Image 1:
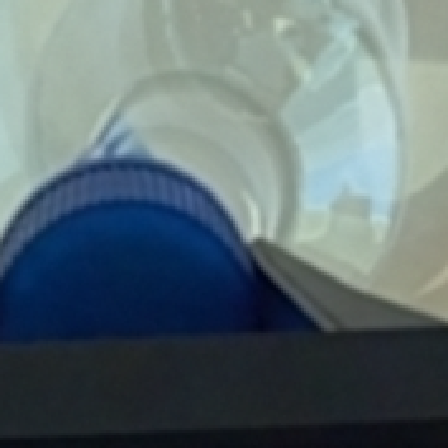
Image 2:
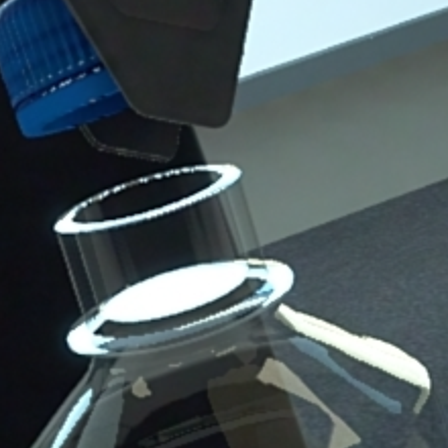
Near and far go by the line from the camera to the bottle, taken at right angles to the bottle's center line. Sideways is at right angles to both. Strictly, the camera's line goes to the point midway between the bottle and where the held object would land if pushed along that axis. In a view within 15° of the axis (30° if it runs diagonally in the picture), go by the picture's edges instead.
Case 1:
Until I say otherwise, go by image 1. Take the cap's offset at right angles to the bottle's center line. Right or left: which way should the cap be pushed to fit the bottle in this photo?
It should be pushed to the right.

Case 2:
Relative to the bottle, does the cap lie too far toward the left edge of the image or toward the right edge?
It lies too far toward the left edge.

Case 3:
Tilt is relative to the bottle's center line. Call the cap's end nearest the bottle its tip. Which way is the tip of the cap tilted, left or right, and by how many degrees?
Left, 12 degrees

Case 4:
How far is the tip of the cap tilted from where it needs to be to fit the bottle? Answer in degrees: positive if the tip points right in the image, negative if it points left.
-12°

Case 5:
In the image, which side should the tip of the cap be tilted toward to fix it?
Right

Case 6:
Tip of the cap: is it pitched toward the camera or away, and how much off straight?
Away, 8°

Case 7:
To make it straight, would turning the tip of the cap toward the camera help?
Yes

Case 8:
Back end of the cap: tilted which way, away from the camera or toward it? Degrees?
Toward the camera, 8°

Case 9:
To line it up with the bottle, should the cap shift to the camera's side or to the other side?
the camera's side
